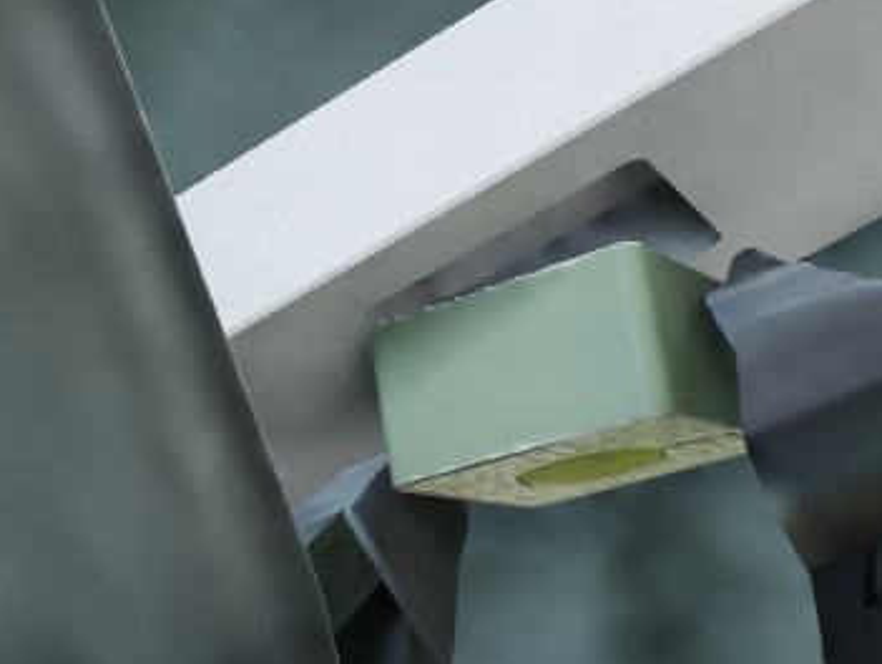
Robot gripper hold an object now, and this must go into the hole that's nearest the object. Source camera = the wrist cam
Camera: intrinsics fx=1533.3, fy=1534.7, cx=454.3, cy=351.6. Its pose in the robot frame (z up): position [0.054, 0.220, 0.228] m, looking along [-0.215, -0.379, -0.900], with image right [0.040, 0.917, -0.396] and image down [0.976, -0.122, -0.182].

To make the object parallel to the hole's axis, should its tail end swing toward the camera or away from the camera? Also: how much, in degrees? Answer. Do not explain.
Toward, 3°
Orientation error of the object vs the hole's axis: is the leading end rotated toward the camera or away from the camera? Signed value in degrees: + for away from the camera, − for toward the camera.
-3
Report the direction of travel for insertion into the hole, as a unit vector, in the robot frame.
[-0.93, -0.36, 0.00]
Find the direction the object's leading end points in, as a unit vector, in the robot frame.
[-0.99, -0.13, 0.00]
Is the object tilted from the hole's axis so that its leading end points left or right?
Right
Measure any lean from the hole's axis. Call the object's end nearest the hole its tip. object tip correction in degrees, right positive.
-13
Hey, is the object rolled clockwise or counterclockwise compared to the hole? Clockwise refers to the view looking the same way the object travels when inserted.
Counterclockwise
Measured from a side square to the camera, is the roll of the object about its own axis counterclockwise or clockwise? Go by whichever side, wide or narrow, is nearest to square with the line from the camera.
Counterclockwise
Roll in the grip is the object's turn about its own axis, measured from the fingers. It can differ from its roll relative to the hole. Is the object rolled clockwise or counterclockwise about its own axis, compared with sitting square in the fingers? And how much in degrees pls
Counterclockwise, 8°
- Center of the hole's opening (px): (550, 276)
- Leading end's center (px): (563, 310)
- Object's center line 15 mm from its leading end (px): (584, 423)
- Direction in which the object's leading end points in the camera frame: [-0.16, -0.95, 0.26]
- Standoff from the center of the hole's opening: 5 mm
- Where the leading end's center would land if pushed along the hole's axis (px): (548, 277)
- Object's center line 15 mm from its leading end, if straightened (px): (609, 413)
